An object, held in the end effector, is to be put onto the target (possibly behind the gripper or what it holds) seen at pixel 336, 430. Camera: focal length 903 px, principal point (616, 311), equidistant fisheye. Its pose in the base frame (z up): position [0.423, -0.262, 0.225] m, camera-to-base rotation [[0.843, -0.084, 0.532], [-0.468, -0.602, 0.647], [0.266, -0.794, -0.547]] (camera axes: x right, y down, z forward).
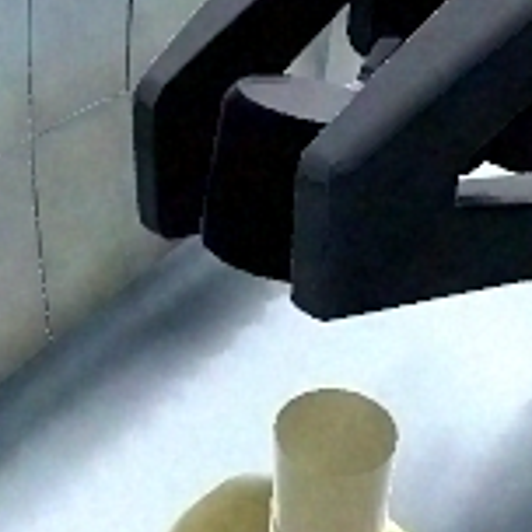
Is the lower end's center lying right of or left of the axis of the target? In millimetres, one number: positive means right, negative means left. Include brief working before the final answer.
Lower end at (281, 248), target at (336, 430)
Gap along the axis ≈ 13.4 mm
Pushed straight on, it lands at (274, 363)
Its miss has a component of 66.0 px left
Scale that way ≈ 10.46 px/mm
Offset = 66.0 / 10.46 = 6.3 mm
=> -6.3
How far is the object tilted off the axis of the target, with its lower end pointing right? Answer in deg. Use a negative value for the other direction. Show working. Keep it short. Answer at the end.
Lower end at (281, 248)
10 mm back along its center line: (303, 142)
If it were straight, that would be at (290, 147)
The difference has a component of 12.2 px right
At about 11.7 px/mm, that's 12.2 / 11.7 = 1.0 mm
Its top leans asin(1.0 / 10) = 6° that way, so its lower end points left
=> -6
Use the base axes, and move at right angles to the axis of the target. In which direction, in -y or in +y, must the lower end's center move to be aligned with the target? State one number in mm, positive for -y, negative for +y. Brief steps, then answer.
Move right ≈ 6.3 mm, along [0.96, -0.28, 0.00]
Move away from the camera ≈ -8.7 mm, along [0.28, 0.96, 0.00]
y: 6.3 × -0.28 + -8.7 × 0.96 = -10.1 mm
=> 10.1
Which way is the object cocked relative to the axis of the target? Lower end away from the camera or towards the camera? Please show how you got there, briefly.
If it were straight, the object would be seen about 57° from end-on
It's seen about 65° from end-on
Its top leans 65 - 57 = 8° away from the camera, so its lower end points towards the camera
=> Towards
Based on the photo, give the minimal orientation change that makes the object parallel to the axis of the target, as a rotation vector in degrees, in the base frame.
[7, -8, 0]
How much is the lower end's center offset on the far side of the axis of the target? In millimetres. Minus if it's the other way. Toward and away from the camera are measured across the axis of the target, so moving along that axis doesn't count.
8.7
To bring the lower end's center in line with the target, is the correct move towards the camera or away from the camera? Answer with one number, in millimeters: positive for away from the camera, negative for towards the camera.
-8.7
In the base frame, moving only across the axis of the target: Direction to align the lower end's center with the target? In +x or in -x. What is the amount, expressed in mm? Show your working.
Move right ≈ 6.3 mm, along [0.96, -0.28, 0.00]
Move away from the camera ≈ -8.7 mm, along [0.28, 0.96, 0.00]
x: 6.3 × 0.96 + -8.7 × 0.28 = 3.6 mm
=> 3.6 mm +x
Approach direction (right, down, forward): [-0.27, 0.79, 0.55]
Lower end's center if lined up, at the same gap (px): (348, 313)
